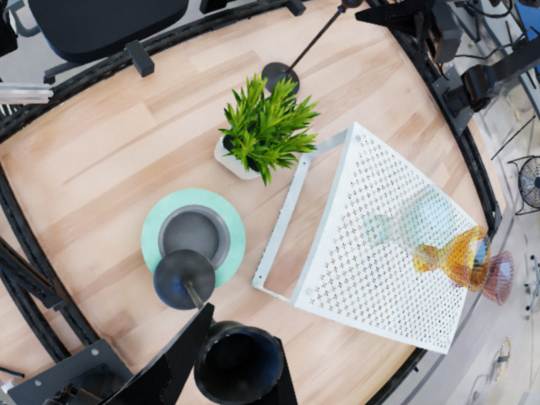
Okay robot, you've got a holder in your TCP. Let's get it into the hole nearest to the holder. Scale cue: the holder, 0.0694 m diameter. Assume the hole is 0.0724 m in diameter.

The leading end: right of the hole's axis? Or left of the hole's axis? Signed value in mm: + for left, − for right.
11.9
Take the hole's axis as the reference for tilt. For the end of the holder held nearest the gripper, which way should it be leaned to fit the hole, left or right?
right
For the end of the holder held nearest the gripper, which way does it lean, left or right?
left
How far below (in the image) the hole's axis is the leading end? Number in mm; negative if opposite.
43.3
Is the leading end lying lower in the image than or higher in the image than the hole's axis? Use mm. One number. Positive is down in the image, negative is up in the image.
43.3
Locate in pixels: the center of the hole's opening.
(194, 241)
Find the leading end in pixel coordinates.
(184, 279)
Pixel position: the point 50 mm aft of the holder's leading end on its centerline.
(189, 287)
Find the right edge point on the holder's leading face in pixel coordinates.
(215, 279)
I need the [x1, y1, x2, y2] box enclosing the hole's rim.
[162, 209, 225, 272]
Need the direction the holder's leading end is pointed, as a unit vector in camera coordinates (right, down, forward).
[-0.16, 0.16, 0.98]
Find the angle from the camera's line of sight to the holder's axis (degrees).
10 degrees
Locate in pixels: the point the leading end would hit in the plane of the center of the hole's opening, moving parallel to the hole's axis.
(184, 279)
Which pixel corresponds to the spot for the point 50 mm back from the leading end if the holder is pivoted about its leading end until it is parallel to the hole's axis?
(190, 287)
